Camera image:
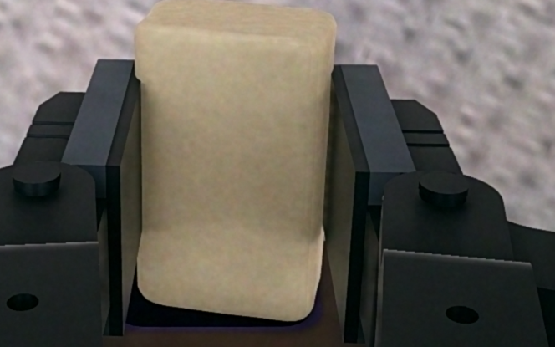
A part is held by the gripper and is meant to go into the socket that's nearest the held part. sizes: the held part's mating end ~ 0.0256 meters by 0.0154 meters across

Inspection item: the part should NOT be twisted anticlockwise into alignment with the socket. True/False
False
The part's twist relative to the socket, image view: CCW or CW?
CW
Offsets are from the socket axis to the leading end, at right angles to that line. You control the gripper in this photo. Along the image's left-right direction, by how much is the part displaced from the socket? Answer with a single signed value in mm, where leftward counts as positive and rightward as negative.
-2.3 mm
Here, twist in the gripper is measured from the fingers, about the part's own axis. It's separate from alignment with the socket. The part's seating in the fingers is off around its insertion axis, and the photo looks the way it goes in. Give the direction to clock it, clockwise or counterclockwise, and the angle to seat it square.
counterclockwise, 11°
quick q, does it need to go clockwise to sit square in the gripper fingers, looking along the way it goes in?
no
